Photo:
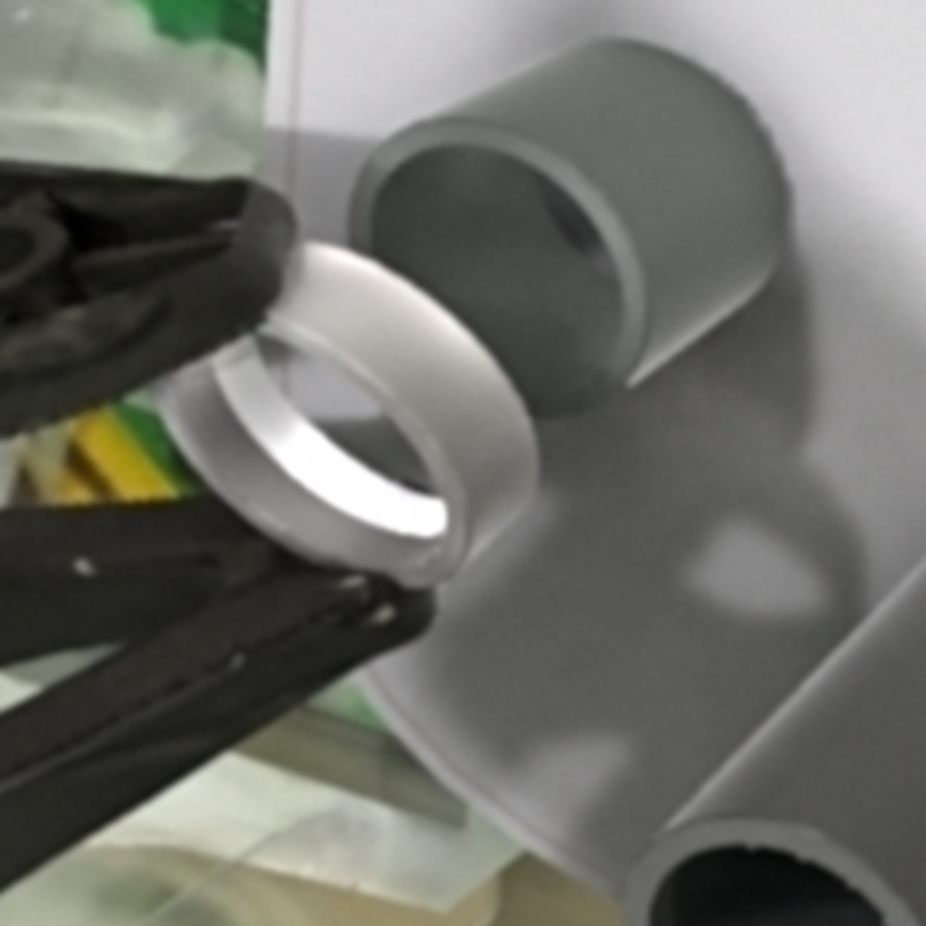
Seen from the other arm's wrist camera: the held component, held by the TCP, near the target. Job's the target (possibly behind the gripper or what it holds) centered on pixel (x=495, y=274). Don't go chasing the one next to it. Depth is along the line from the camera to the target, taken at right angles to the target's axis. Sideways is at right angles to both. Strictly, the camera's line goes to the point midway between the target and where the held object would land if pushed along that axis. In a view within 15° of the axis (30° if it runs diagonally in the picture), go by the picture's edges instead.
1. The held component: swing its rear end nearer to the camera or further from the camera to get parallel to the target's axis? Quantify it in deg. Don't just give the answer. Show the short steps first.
If it were straight, the held component would be seen about 45° from end-on
It's seen about 59° from end-on
Its rear end leans 59 - 45 = 14° further from the camera, so its leading end points nearer to the camera
Final answer: 14° nearer
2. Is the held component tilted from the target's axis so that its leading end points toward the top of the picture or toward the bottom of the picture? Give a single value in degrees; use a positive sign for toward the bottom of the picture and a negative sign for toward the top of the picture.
-7
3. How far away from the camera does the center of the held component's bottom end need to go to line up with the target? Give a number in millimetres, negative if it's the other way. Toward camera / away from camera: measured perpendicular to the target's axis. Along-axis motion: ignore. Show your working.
Leading end at (383, 385), target at (495, 274)
Gap along the axis ≈ 17.4 mm
Pushed straight on, it lands at (524, 294)
Its miss has a component of 10.7 px nearer to the camera
Scale that way ≈ 9.94 px/mm
Offset = 10.7 / 9.94 = 1.1 mm
Final answer: 1.1
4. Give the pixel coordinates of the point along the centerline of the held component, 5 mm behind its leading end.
(335, 426)
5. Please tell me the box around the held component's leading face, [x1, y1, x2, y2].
[224, 237, 542, 521]
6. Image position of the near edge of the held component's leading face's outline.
(475, 335)
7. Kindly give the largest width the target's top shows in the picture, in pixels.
346
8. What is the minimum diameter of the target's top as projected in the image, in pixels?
254
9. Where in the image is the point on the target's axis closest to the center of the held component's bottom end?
(351, 363)
